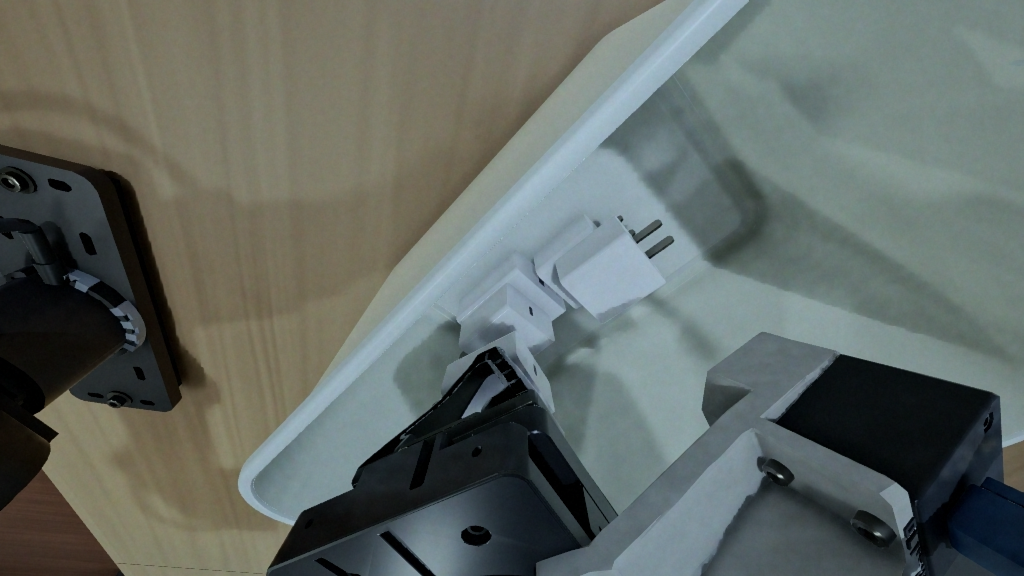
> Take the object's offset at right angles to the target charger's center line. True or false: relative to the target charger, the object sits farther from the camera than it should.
True
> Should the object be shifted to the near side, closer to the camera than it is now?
Yes
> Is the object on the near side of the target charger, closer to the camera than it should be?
No
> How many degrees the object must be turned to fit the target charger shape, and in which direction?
16.3° counterclockwise
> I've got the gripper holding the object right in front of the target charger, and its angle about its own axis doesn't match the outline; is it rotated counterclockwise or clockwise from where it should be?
It's rotated 16.3° clockwise from where it should be.
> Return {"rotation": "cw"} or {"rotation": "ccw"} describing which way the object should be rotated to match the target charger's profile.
{"rotation": "ccw"}
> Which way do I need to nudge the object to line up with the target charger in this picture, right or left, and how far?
Right, 4.2 mm
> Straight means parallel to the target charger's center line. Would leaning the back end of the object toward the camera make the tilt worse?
Yes
